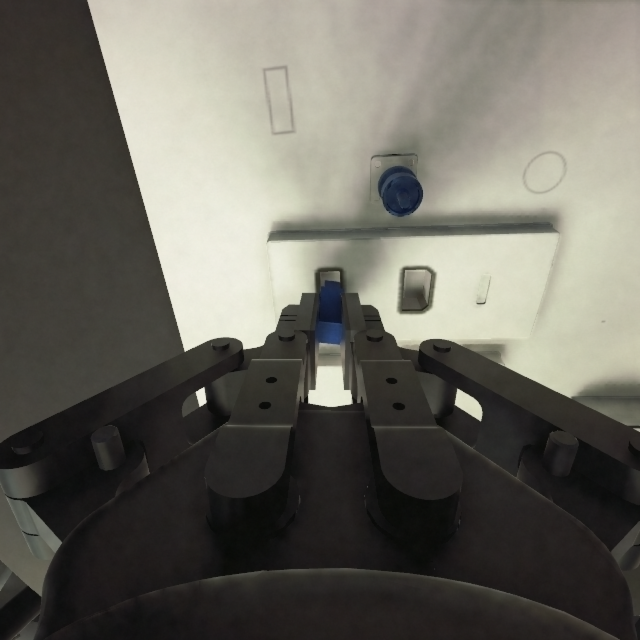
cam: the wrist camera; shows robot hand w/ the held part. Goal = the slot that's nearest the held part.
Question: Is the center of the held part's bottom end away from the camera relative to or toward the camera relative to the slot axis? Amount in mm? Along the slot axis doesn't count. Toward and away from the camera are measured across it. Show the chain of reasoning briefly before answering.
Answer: Leading end at (330, 299), slot at (330, 292)
Gap along the axis ≈ 3.2 mm
Pushed straight in, it lands at (330, 295)
Its miss has a component of 3.1 px away from the camera
Scale that way ≈ 2.03 px/mm
Offset = 3.1 / 2.03 = 1.5 mm
Final answer: away, 1.5 mm
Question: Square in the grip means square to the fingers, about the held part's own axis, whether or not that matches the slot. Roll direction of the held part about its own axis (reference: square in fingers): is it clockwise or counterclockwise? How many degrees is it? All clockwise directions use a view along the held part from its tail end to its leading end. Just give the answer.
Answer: clockwise, 5°
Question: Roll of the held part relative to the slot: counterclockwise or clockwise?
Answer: clockwise
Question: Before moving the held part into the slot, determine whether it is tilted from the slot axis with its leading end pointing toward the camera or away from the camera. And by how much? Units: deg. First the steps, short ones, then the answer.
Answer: If it were straight, the held part would be seen about 29° from end-on
It's seen about 29° from end-on
Its tail end leans 29 - 29 = 0°
Final answer: 0°
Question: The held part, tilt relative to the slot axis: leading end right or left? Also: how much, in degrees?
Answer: 0°
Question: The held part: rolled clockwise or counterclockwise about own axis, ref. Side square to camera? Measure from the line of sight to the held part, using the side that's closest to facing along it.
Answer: clockwise
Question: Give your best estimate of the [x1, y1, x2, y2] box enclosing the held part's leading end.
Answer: [321, 280, 339, 317]
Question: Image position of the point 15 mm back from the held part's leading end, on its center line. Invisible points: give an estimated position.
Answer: (330, 317)
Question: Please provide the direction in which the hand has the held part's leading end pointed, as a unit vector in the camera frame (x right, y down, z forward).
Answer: [0.03, -0.53, 0.85]
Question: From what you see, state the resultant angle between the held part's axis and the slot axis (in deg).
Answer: 1°
